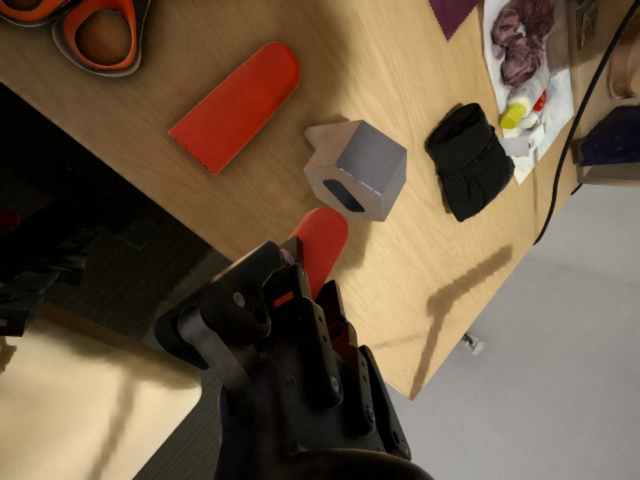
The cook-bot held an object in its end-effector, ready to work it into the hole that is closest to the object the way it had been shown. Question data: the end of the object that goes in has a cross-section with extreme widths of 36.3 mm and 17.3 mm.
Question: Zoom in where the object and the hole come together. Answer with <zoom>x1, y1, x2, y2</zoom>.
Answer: <zoom>220, 80, 440, 300</zoom>
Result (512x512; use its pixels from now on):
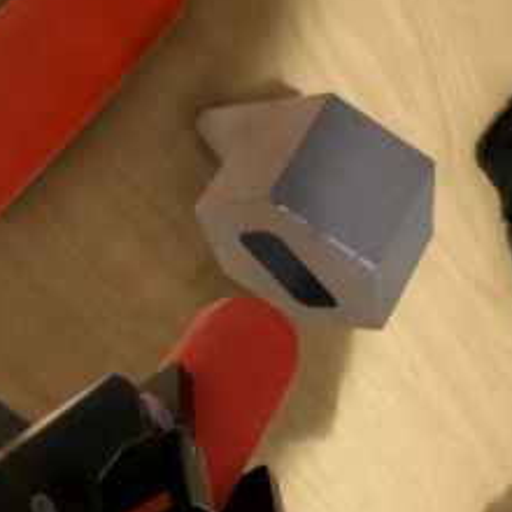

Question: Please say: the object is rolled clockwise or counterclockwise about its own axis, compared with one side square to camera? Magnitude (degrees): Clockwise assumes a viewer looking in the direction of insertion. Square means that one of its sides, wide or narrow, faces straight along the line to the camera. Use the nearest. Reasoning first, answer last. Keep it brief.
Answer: Across its leading end, its midline runs from [249, 292] to [290, 329]
Square to the camera, that would run from [244, 295] to [295, 327]
So it's rolled about 24° clockwise
=> Clockwise, 24°

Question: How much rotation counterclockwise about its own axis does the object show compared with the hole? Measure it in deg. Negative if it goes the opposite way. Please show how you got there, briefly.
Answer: Across its leading end, its midline runs from [249, 292] to [290, 329]
Matched to the hole, that would run from [251, 292] to [287, 329]
So it's rolled about 10° counterclockwise
=> 10

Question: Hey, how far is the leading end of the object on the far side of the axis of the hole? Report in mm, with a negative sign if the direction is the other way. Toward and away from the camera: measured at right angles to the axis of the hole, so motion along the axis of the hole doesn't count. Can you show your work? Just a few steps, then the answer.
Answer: Leading end at [269, 311], hole at [288, 271]
Gap along the axis ≈ 13.3 mm
Pushed straight in, it lands at [289, 279]
Its miss has a component of 6.4 px away from the camera
Scale that way ≈ 1.29 px/mm
Offset = 6.4 / 1.29 = 5.0 mm
=> 5.0

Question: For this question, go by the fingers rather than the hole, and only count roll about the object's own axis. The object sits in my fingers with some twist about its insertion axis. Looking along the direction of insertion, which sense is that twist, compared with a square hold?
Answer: Counterclockwise

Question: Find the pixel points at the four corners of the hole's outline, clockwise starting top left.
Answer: [232, 233], [272, 229], [343, 308], [302, 307]

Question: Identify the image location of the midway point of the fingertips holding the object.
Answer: [202, 435]
